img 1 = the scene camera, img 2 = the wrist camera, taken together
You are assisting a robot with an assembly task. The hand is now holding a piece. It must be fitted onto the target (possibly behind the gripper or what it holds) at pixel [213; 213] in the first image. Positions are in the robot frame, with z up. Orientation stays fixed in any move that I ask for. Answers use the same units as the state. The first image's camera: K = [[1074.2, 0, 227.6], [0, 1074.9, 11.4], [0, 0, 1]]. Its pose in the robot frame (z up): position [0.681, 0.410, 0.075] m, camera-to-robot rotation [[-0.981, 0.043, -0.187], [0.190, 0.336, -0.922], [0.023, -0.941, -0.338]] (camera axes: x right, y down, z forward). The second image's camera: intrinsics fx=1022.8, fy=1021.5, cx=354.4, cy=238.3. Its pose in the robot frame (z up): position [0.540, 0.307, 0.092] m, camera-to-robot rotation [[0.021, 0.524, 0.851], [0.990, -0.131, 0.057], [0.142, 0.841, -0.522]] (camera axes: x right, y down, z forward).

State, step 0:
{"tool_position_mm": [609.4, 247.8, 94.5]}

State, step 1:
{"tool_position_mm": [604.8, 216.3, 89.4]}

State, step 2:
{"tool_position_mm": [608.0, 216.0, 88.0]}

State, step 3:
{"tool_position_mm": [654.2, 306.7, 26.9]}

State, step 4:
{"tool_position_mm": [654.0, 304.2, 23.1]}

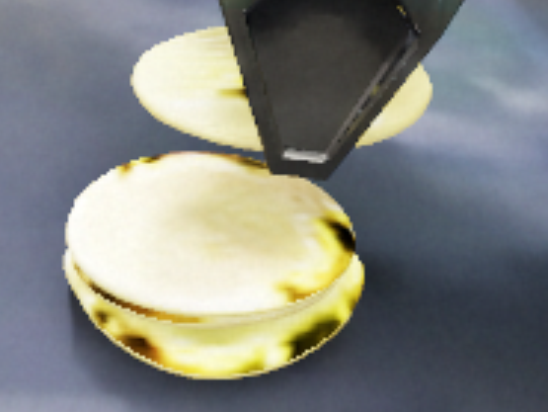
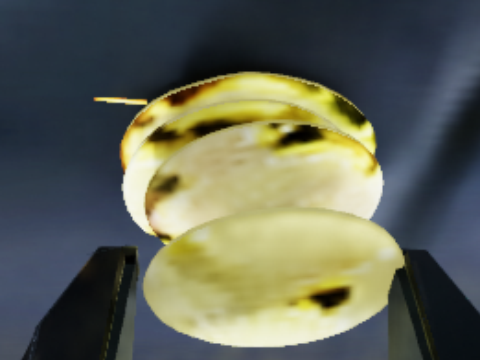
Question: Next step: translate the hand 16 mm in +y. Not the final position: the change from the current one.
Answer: [0.0, 16.0, 0.0]

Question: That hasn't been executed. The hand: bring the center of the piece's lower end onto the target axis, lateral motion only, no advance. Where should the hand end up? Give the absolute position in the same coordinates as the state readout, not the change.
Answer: [661.3, 303.6, 23.1]

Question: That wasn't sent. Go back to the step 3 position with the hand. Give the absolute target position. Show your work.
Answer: Now at [654.0, 304.2, 23.1]
Move by [0.2, 2.5, 3.8]
x: 654.0 + 0.2 = 654.2
y: 304.2 + 2.5 = 306.7
z: 23.1 + 3.8 = 26.9
Answer: [654.2, 306.7, 26.9]
